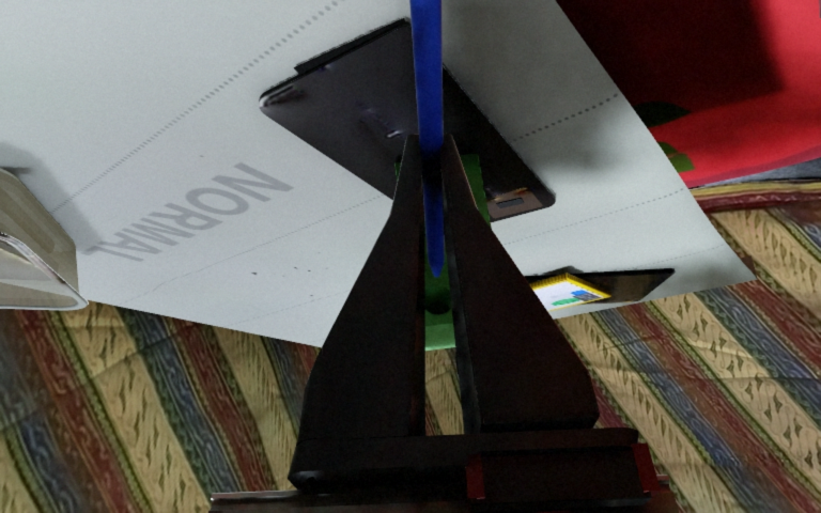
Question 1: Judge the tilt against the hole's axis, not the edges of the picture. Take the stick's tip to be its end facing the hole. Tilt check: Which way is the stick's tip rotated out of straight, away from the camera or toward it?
The tip is rotated 7.8° toward the camera.

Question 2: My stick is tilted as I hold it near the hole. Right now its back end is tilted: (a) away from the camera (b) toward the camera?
a

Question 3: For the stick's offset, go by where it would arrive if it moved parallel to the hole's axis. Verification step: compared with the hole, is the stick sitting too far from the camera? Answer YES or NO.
YES

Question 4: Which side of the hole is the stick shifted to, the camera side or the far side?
The far side, 8.4 mm.

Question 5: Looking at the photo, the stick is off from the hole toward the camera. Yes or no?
No
